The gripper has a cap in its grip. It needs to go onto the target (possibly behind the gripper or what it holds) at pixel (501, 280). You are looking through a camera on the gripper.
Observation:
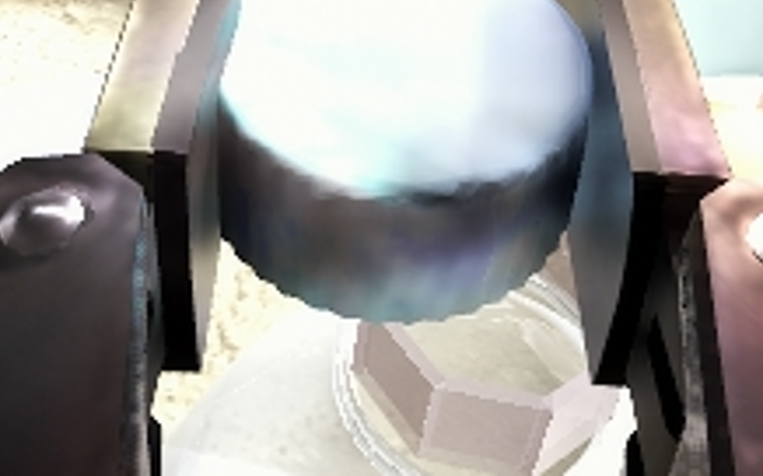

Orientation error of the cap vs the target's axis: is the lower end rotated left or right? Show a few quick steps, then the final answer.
Lower end at (387, 169)
10 mm back along its center line: (395, 85)
If it were straight, that would be at (401, 85)
The difference has a component of 6.5 px left
At about 11.98 px/mm, that's 6.5 / 11.98 = 0.5 mm
Its tail end leans asin(0.5 / 10) = 3° that way, so its lower end points right
=> right

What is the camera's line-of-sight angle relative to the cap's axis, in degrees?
43°

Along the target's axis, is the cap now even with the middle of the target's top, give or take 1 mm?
no

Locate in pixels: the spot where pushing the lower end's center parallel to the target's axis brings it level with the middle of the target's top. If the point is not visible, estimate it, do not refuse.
(372, 262)
